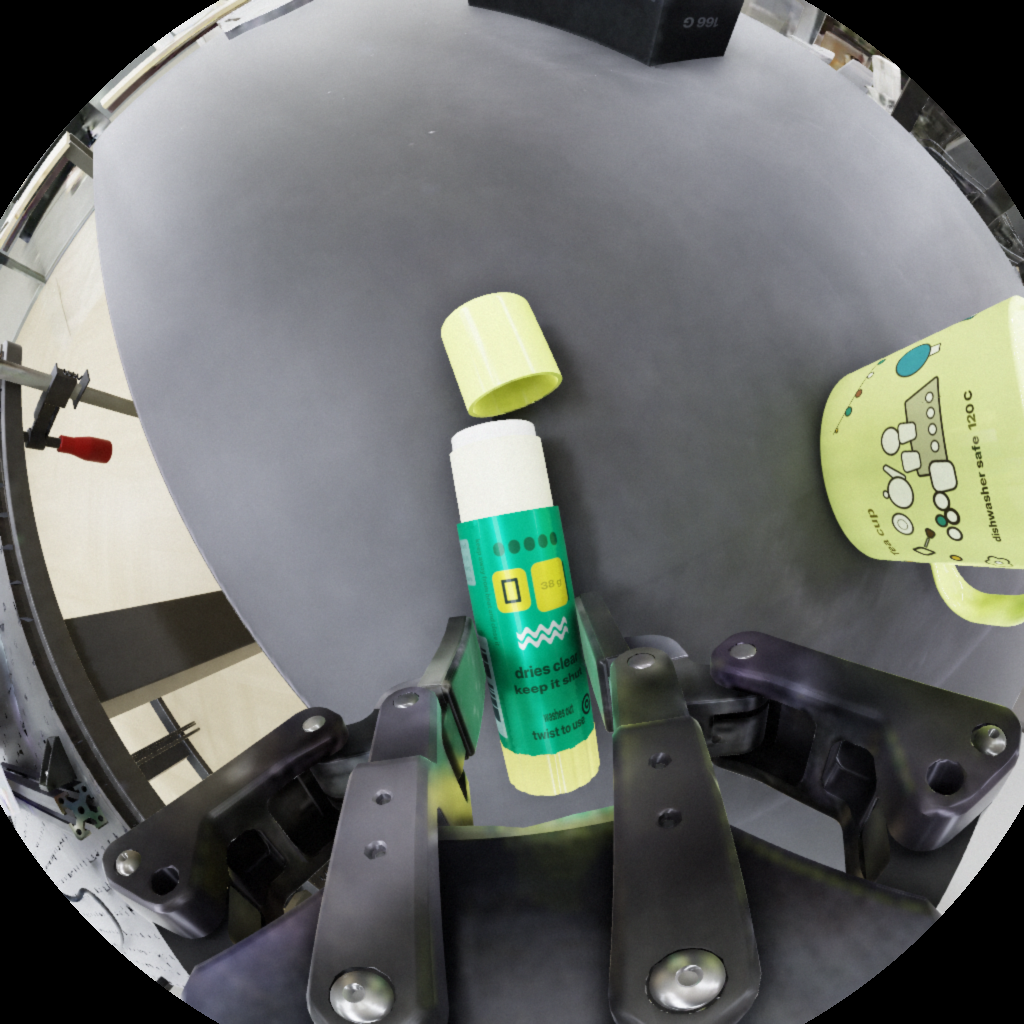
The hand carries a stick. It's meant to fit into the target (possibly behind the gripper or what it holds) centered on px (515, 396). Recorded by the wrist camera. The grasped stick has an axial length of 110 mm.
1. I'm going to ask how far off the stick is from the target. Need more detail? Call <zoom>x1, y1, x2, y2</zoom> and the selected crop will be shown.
<zoom>270, 320, 710, 760</zoom>
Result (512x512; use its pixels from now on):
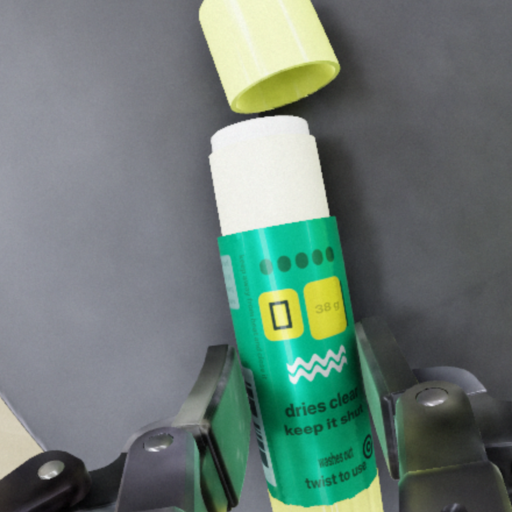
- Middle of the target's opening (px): (286,88)
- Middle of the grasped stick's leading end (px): (258,130)
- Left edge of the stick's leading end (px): (211,139)
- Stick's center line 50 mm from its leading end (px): (294,325)
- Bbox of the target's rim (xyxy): [236, 63, 334, 111]
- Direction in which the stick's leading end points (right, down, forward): [-0.18, -0.98, 0.04]
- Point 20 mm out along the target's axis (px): (313,158)
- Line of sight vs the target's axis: 73 degrees
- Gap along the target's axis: 8.6 mm
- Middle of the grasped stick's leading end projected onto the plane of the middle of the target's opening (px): (247,100)

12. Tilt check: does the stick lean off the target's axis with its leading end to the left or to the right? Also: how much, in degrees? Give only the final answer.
Right, 10 degrees

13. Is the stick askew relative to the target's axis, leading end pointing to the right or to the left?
Right

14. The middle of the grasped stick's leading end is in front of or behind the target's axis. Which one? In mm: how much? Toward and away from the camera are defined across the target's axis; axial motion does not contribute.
In front, 2.7 mm

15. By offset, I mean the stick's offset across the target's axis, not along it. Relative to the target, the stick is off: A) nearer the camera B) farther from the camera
A
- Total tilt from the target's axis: 10 degrees
